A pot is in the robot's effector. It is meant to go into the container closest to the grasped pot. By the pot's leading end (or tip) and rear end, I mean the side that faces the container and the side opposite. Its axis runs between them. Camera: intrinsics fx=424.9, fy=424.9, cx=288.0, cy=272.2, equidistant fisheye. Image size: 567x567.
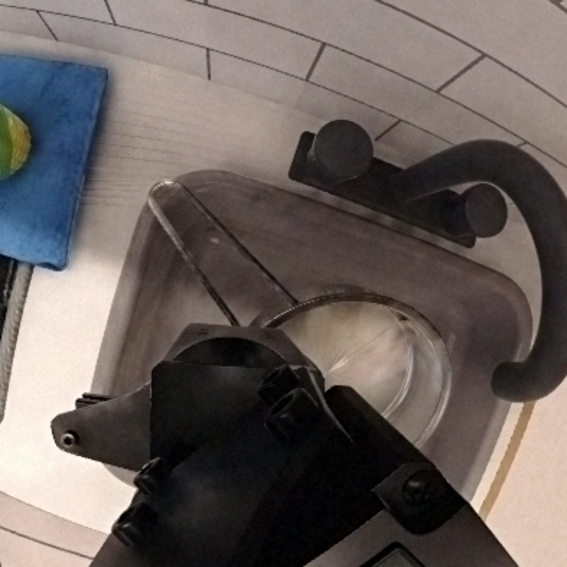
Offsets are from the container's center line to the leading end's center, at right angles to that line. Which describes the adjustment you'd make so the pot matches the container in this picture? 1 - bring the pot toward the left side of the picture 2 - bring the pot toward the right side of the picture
2

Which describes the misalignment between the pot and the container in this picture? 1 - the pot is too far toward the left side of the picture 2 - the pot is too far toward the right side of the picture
1

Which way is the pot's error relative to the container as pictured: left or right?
Left

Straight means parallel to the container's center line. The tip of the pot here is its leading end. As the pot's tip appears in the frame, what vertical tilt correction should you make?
Tip tilted down

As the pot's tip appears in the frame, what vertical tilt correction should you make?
Tip tilted down

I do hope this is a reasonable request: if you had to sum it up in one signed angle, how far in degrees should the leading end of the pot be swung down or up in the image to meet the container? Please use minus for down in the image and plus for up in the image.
-16.5°

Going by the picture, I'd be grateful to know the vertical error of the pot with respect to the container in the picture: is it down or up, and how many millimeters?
Up, 15 mm

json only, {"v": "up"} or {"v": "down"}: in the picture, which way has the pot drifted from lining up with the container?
{"v": "up"}

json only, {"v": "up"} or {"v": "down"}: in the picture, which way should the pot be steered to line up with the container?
{"v": "down"}
